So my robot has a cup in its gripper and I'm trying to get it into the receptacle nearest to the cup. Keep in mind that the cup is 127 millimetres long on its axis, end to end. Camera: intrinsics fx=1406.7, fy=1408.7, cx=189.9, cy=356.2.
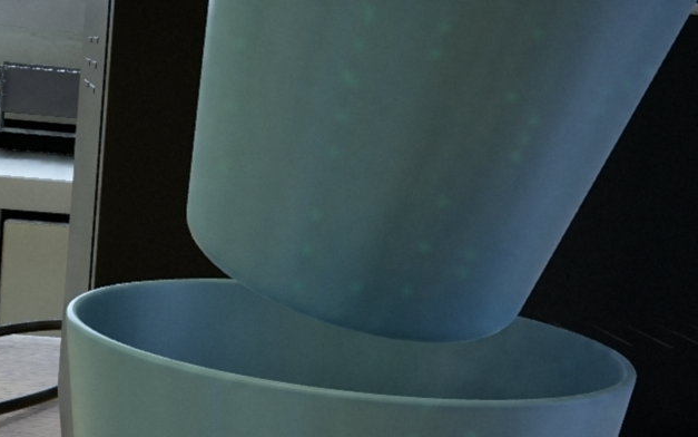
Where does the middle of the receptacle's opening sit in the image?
(346, 330)

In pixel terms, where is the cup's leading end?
(349, 266)

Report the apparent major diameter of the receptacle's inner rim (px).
548

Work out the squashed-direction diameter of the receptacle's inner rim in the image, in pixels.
102

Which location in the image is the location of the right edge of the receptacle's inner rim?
(622, 361)

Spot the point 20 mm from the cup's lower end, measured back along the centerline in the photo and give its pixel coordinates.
(387, 146)

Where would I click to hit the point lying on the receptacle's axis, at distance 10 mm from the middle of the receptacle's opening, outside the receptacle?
(353, 267)

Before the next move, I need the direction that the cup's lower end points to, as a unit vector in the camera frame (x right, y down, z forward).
[-0.24, 0.87, 0.44]

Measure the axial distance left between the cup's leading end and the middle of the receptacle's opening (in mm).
10.1

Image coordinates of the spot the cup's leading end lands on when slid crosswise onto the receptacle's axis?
(353, 266)

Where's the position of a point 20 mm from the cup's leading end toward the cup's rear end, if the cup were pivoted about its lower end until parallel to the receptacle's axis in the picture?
(364, 136)

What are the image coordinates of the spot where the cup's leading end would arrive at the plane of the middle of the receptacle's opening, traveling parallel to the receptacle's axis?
(341, 329)

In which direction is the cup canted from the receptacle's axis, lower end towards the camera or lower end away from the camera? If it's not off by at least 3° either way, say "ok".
Away

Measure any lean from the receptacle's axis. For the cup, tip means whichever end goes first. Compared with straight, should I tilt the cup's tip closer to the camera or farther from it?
Closer to the camera.

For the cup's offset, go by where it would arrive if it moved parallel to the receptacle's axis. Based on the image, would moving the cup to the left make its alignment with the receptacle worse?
Yes

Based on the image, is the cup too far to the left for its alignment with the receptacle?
Yes

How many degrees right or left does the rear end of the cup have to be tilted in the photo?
10° left.

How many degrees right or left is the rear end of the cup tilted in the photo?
10° right.
